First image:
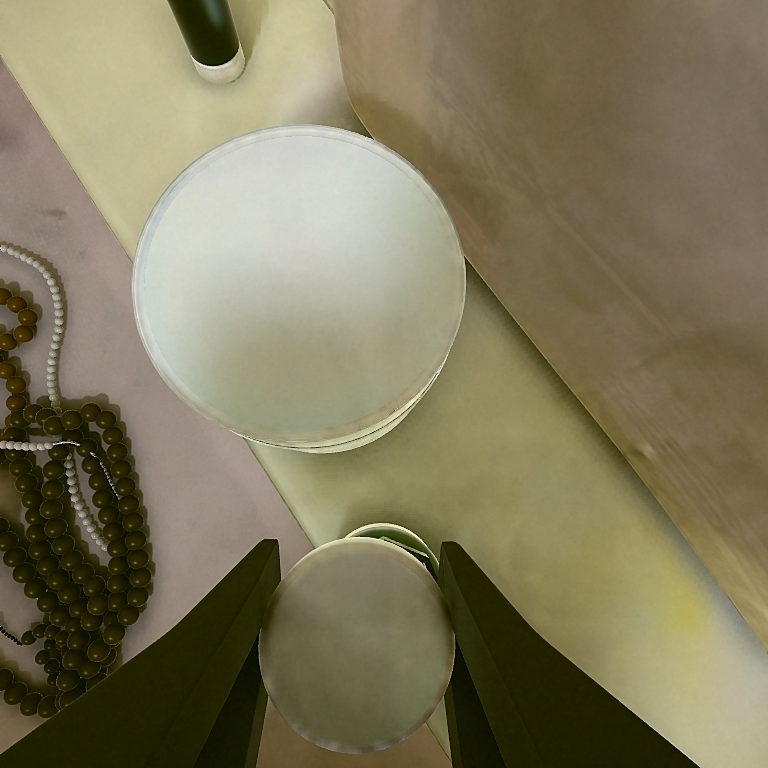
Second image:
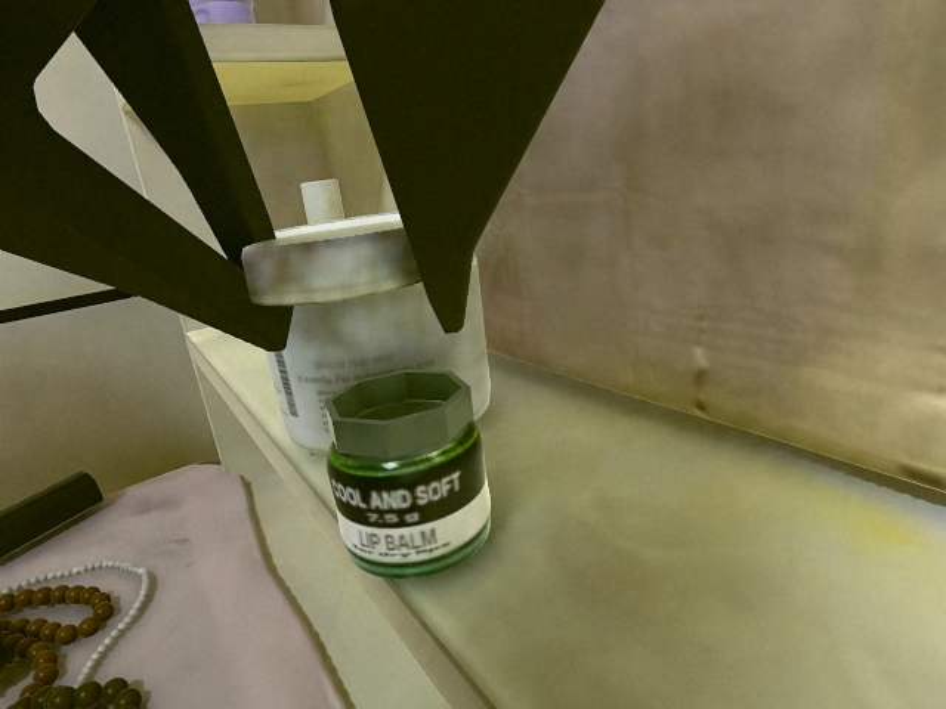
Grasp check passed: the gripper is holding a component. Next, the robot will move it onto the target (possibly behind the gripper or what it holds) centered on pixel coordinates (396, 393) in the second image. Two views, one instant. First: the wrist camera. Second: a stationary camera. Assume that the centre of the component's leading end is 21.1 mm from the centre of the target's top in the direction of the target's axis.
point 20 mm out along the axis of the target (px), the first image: (389, 631)
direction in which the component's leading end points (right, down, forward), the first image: [-0.02, 0.19, 0.98]
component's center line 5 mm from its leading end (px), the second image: (342, 257)
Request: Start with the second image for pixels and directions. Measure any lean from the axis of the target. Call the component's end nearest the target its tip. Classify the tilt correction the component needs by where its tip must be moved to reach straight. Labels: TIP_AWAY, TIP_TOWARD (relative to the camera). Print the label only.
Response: TIP_AWAY
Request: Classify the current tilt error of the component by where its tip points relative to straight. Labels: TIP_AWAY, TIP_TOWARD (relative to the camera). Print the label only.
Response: TIP_TOWARD
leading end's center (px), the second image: (347, 285)
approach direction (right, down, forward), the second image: [0.11, 0.95, 0.30]
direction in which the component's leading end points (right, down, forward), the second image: [0.12, 0.95, 0.28]
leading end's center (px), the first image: (358, 631)
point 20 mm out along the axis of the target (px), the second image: (378, 288)
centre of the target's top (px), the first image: (385, 605)
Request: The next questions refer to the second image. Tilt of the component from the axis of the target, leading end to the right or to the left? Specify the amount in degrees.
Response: 0°
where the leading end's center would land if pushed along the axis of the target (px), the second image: (367, 396)
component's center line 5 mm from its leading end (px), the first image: (357, 639)
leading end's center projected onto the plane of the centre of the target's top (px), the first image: (359, 603)
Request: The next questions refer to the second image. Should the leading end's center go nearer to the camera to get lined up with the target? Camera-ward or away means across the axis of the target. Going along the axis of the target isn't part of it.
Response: yes
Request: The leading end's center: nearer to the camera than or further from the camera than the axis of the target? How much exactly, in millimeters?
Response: further, 1.6 mm
